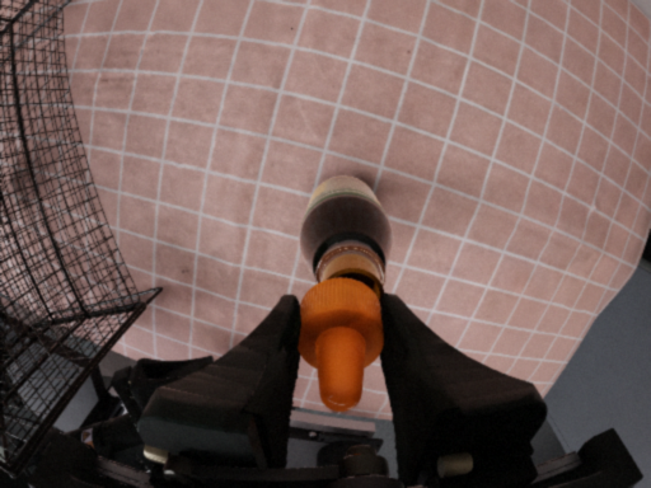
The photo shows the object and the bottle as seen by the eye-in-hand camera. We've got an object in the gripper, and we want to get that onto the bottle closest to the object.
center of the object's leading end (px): (340, 312)
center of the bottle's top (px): (352, 297)
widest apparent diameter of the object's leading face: 81 px
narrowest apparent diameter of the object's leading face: 66 px
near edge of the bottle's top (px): (350, 267)
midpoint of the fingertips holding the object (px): (340, 314)
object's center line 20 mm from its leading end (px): (341, 346)
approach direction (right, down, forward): [0.03, -0.34, 0.94]
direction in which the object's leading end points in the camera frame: [0.02, -0.38, 0.92]
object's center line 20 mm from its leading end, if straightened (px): (340, 344)
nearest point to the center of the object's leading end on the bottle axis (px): (352, 301)
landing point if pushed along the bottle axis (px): (340, 307)

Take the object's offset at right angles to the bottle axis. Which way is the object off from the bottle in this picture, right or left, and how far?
Left, 5 mm

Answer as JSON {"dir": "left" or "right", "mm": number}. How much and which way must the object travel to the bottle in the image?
{"dir": "right", "mm": 5}

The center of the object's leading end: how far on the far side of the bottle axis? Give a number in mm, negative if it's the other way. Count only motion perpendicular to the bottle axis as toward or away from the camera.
4

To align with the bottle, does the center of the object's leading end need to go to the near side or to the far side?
near side

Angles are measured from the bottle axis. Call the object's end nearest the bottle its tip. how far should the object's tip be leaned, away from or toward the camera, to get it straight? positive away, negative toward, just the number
+2.7°
